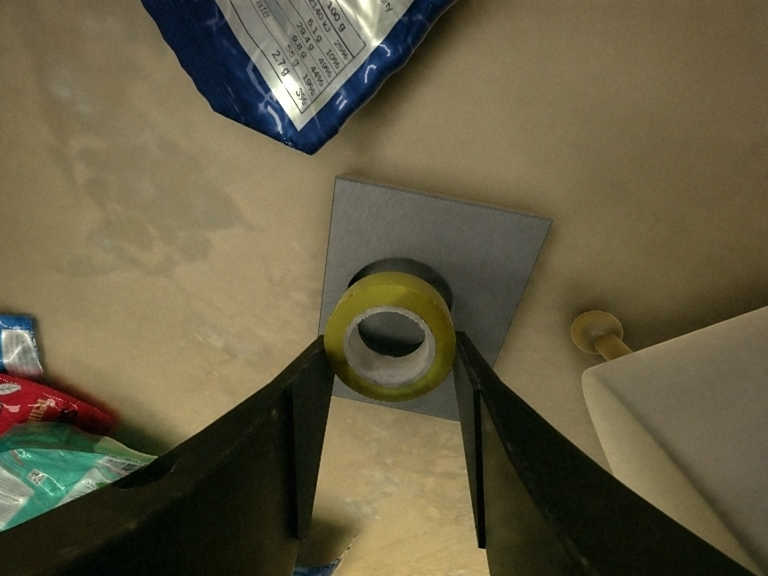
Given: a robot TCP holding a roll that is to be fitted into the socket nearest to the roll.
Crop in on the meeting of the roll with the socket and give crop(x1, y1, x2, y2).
crop(300, 210, 500, 410)
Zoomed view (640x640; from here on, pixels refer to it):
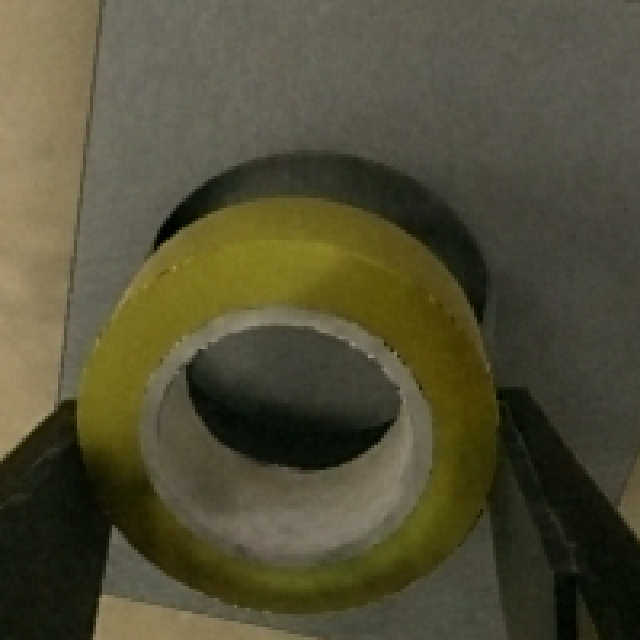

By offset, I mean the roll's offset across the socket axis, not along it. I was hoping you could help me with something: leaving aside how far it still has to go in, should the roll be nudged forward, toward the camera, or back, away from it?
back

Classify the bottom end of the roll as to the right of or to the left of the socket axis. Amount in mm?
left, 1.6 mm

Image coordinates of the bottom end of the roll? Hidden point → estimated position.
[295, 375]

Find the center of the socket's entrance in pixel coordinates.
[313, 321]

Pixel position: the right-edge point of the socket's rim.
[492, 342]

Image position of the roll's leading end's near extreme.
[315, 197]

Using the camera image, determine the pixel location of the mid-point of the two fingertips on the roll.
[289, 378]

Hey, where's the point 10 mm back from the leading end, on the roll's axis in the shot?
[289, 413]

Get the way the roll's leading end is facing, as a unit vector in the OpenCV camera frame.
[0.10, -0.33, 0.94]

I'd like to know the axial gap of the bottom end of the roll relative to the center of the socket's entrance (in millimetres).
19.4 mm

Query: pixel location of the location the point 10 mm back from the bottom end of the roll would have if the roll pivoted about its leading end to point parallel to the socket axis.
[289, 418]

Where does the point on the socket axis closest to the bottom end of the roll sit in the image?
[306, 391]

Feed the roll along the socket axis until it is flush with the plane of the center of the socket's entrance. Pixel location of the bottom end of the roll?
[303, 308]

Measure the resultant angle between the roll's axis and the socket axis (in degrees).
4°
